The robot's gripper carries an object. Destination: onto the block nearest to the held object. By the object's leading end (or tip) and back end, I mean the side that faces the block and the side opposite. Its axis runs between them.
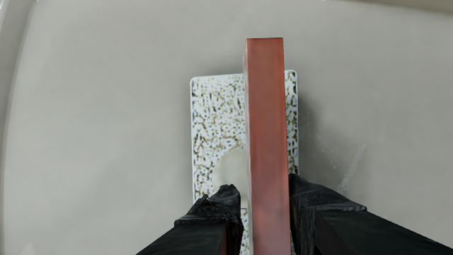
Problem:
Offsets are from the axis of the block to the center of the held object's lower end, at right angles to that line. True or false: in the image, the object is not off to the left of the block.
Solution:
True

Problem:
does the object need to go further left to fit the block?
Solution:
yes

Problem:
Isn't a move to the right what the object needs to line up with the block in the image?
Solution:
No

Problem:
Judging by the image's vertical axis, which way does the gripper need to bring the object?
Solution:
Up

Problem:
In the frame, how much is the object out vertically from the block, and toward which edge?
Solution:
1.1 mm, toward the bottom edge
